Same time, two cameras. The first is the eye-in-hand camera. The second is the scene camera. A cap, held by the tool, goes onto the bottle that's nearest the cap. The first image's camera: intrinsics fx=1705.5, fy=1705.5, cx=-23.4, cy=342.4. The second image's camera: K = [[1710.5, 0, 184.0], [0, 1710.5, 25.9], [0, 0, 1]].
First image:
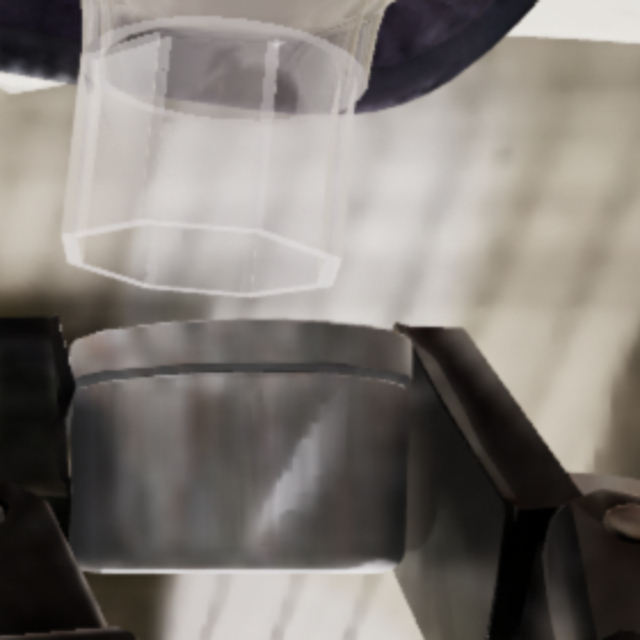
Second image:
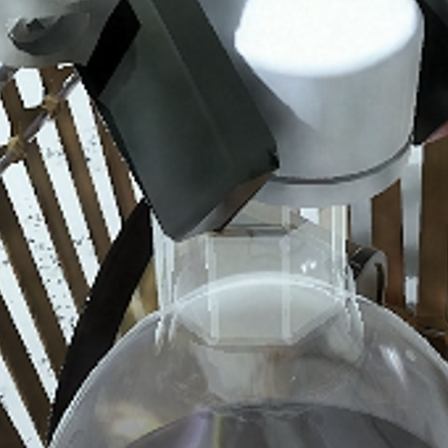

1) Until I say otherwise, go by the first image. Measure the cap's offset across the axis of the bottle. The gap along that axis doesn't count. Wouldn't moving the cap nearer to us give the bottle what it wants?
Yes
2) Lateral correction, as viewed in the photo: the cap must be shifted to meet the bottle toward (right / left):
Left
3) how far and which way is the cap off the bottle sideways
4.1 mm right
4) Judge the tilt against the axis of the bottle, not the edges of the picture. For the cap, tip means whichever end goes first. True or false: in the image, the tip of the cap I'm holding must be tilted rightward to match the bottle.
True
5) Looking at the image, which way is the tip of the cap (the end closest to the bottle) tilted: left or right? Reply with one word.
left
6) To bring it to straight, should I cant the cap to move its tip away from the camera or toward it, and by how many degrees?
Tip away from the camera, 4°
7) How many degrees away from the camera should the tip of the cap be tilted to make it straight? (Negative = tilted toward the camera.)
4°
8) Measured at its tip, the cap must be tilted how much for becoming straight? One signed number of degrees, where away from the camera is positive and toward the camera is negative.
+4°
